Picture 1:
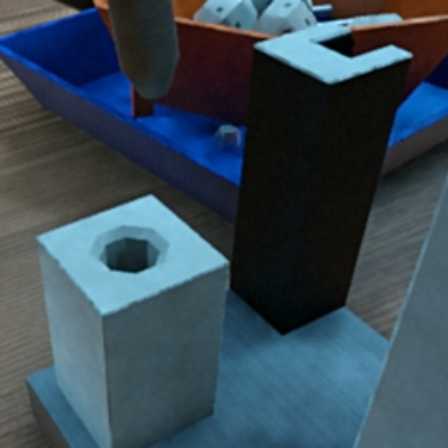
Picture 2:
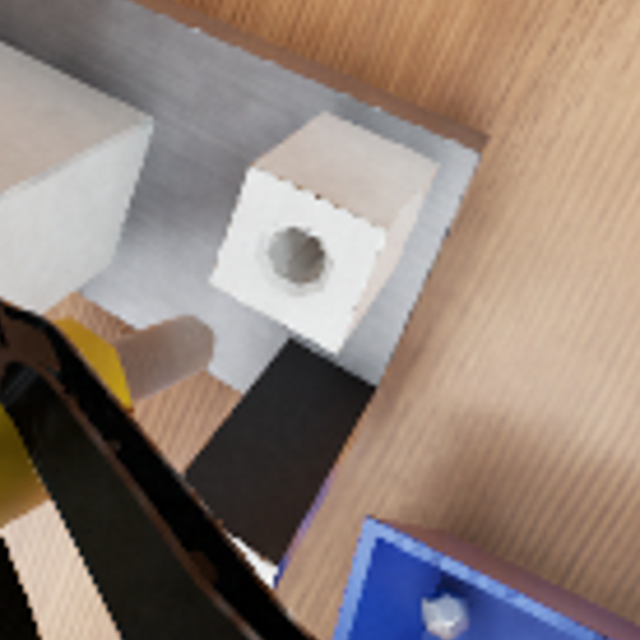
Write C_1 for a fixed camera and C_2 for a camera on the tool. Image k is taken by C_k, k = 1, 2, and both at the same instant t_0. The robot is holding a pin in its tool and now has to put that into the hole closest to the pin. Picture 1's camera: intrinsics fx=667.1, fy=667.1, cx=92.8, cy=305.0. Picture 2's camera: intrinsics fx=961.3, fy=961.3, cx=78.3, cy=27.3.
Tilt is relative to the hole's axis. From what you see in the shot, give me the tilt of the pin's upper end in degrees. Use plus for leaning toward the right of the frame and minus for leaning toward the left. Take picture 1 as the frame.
-8°
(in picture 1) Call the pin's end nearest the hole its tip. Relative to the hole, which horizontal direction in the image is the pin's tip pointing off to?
Right
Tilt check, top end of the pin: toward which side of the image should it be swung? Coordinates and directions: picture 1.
Right
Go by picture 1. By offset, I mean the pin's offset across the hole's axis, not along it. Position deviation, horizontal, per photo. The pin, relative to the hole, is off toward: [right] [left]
Right
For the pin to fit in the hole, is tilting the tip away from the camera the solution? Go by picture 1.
No
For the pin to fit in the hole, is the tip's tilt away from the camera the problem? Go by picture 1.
Yes
